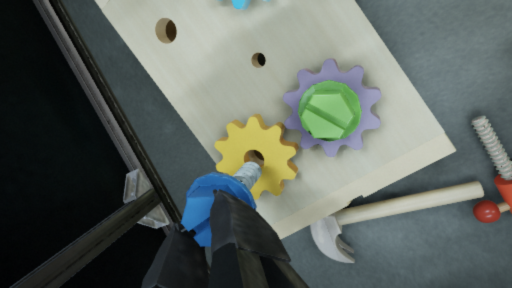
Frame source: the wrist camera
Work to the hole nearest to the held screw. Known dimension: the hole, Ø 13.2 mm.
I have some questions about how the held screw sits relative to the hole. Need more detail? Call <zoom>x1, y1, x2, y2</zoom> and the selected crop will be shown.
<zoom>210, 110, 310, 210</zoom>
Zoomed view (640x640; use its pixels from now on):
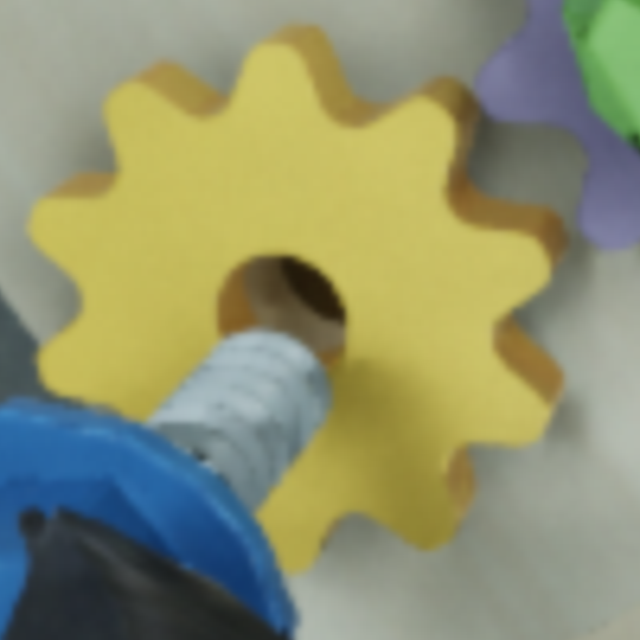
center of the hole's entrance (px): [280, 319]
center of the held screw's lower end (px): [278, 384]
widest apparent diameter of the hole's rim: 139 px
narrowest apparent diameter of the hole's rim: 122 px
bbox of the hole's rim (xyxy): [215, 254, 346, 384]
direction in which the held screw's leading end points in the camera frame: [0.31, -0.31, 0.90]
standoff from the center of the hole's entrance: 16.7 mm
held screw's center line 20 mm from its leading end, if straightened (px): [200, 476]
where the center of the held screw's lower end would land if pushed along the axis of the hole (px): [332, 319]
